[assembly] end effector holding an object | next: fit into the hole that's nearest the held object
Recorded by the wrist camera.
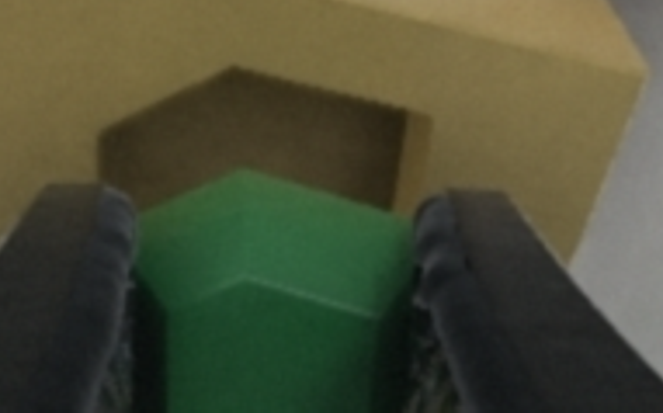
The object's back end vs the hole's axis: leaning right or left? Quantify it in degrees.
left, 4 deg
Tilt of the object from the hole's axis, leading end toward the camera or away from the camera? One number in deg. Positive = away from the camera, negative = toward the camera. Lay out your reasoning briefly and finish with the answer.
Leading end at [265, 277]
10 mm back along its center line: [265, 343]
If it were straight, that would be at [281, 367]
The difference has a component of 25.0 px toward the camera
At about 14.66 px/mm, that's 25.0 / 14.66 = 1.7 mm
Its back end leans asin(1.7 / 10) = 10° that way, so its leading end points away from the camera
Answer: 10
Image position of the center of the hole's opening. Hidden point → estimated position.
[255, 210]
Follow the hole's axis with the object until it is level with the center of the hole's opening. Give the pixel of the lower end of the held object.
[255, 214]
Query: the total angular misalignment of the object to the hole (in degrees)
11 deg
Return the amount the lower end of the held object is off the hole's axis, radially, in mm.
0.3 mm
